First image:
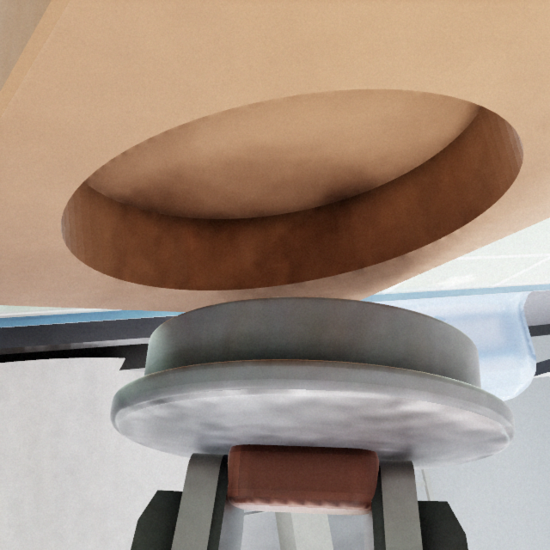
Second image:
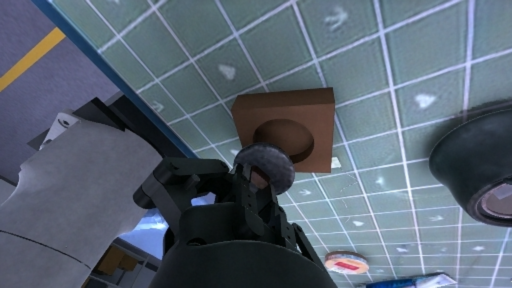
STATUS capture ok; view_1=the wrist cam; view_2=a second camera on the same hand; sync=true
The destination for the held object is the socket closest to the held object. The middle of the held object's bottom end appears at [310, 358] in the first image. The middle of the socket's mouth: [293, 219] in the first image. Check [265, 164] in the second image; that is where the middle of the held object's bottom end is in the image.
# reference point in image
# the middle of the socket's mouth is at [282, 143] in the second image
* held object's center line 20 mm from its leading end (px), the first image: [307, 487]
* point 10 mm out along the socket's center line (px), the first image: [306, 289]
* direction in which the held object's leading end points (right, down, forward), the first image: [0.05, -0.91, 0.42]
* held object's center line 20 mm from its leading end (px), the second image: [261, 176]
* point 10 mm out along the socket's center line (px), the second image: [281, 150]
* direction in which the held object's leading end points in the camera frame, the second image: [0.25, -0.48, 0.84]
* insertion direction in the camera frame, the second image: [0.18, -0.67, 0.72]
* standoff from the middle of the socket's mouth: 15.4 mm
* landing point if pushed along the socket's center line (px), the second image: [267, 153]
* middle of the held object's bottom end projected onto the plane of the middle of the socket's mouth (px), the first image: [295, 268]
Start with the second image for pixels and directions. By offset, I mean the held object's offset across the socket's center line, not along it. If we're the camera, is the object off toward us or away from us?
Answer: away from us
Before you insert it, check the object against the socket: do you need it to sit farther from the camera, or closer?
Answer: Closer
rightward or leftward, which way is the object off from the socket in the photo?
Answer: leftward
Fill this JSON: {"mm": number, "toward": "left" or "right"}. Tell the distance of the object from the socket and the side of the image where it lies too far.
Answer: {"mm": 12.8, "toward": "left"}
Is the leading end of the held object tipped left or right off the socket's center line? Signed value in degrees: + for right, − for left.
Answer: 5
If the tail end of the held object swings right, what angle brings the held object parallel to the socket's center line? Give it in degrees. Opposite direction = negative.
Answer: 5
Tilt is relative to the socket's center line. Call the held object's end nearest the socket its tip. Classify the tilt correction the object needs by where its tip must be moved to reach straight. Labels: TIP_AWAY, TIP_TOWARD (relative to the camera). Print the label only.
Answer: TIP_TOWARD
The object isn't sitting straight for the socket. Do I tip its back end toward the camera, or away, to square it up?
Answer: Away
